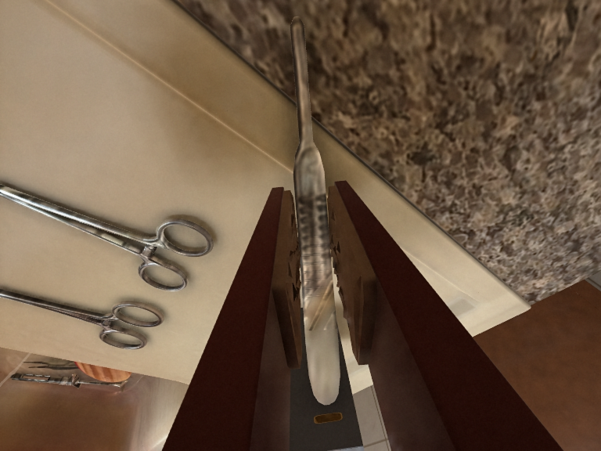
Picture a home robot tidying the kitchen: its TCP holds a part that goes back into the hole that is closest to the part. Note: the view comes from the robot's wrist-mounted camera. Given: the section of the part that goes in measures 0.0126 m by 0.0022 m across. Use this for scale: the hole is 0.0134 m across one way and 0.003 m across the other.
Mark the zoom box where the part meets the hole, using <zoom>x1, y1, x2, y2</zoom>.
<zoom>260, 320, 390, 450</zoom>
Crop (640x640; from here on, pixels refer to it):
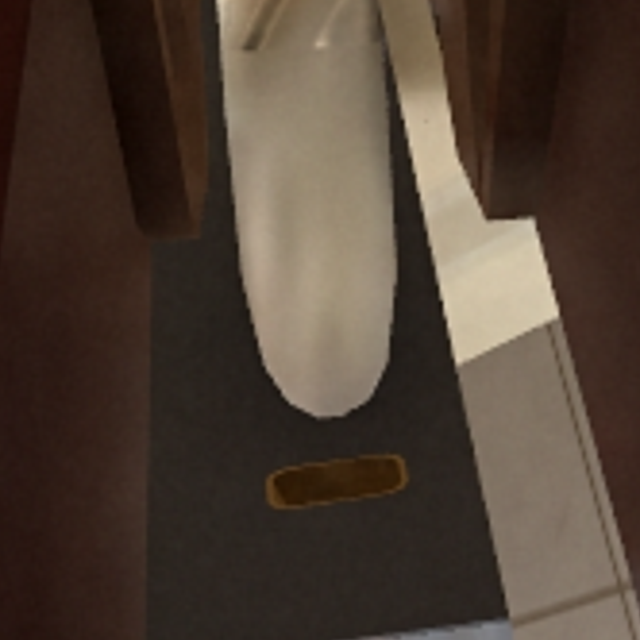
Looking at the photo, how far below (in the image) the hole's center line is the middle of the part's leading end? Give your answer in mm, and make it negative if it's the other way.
2.0
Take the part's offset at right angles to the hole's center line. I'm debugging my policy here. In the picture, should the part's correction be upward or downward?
Upward
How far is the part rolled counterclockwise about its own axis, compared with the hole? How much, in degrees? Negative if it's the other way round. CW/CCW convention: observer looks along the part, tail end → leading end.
-3
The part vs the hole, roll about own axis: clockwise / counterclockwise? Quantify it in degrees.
Clockwise, 3 degrees
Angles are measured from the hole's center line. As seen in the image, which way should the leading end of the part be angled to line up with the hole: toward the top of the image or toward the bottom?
top
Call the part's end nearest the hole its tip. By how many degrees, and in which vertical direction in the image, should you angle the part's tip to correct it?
18° up
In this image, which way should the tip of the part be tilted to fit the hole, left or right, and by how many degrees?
Right, 6 degrees
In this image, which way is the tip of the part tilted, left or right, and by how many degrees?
Left, 6 degrees
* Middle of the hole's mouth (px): [336, 481]
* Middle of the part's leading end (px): [329, 410]
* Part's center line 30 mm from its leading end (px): [309, 141]
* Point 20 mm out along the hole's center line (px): [307, 419]
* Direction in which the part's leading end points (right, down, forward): [0.09, 0.95, 0.31]
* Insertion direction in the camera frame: [0.21, 0.79, 0.58]
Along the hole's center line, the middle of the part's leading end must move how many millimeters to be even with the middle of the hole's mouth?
Can't tell exactly from nearly end-on: about 19 to 36 mm. A look from the side would settle it.
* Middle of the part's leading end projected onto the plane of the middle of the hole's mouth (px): [369, 504]
